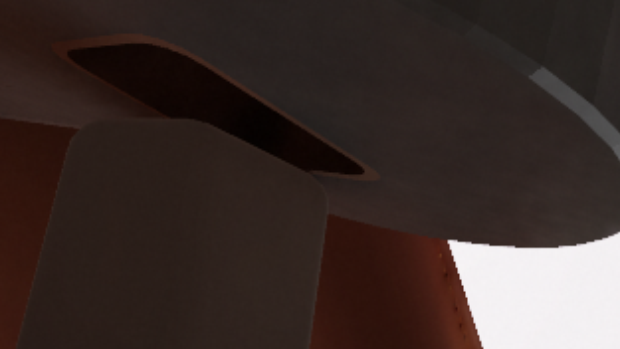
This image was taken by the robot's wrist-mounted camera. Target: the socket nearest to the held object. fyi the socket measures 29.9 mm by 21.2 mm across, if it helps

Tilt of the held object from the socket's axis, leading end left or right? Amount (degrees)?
Left, 10 degrees
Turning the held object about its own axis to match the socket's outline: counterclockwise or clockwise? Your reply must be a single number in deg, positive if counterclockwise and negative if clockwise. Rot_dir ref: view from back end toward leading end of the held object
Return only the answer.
+13
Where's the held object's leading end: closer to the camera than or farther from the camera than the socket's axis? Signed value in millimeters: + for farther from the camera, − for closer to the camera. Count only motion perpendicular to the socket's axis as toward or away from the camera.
+6.1
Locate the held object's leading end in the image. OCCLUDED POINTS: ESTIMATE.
[211, 146]
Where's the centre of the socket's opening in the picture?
[216, 115]
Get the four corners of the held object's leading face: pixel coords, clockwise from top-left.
[74, 110], [201, 110], [334, 177], [219, 170]
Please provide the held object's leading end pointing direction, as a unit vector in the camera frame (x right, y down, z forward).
[0.18, -0.94, 0.30]
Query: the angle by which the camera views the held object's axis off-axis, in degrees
79 degrees
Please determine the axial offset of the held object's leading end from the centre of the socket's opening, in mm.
2.0 mm
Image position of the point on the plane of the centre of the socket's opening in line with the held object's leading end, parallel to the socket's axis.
[218, 129]
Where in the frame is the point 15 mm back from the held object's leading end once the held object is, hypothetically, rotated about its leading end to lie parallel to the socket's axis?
[161, 278]
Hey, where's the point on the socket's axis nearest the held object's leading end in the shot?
[209, 132]
